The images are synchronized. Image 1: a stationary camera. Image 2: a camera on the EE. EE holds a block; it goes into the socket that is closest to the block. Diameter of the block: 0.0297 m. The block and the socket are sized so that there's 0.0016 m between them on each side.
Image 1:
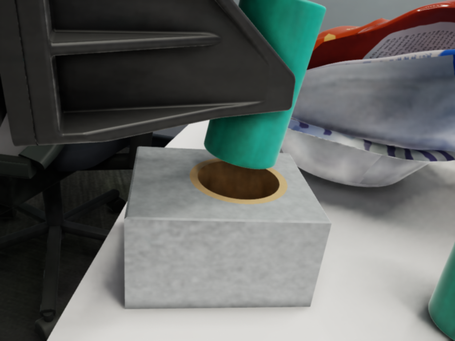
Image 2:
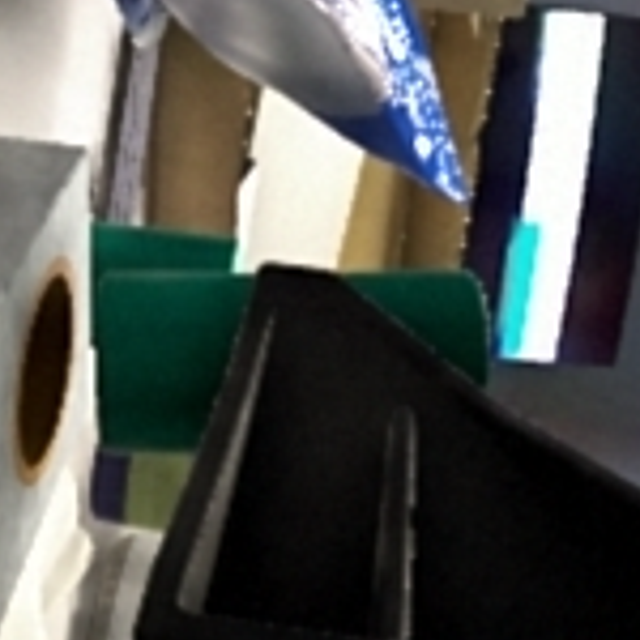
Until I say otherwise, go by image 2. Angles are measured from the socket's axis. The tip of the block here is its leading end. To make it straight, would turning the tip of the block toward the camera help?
No

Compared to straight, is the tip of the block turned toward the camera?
Yes

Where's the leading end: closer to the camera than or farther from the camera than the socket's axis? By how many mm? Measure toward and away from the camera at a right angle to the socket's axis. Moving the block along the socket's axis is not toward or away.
2.4 mm closer

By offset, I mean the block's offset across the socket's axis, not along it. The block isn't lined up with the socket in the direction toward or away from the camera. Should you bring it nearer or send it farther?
Farther

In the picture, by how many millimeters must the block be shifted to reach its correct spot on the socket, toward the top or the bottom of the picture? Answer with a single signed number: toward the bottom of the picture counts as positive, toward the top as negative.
+2.7 mm

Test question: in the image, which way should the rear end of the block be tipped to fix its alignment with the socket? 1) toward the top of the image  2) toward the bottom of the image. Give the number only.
2

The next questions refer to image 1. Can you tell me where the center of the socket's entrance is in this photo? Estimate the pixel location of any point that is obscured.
(238, 178)

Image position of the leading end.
(239, 153)

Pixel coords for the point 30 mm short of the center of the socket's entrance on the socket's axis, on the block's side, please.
(247, 106)

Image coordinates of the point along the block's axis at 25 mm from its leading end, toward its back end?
(257, 93)

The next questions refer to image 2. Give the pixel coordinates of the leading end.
(102, 362)

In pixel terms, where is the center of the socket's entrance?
(47, 371)

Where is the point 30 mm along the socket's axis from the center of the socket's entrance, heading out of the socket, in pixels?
(228, 397)

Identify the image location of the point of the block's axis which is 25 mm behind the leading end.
(257, 363)

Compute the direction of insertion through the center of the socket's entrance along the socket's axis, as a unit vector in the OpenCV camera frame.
[-0.98, -0.10, 0.19]

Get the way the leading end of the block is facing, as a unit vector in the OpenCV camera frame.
[-1.00, 0.01, 0.07]

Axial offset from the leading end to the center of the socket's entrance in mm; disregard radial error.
9.3 mm

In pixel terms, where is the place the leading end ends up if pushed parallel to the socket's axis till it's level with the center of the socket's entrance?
(47, 354)

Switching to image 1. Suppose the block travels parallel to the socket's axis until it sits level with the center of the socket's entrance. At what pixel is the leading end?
(236, 174)
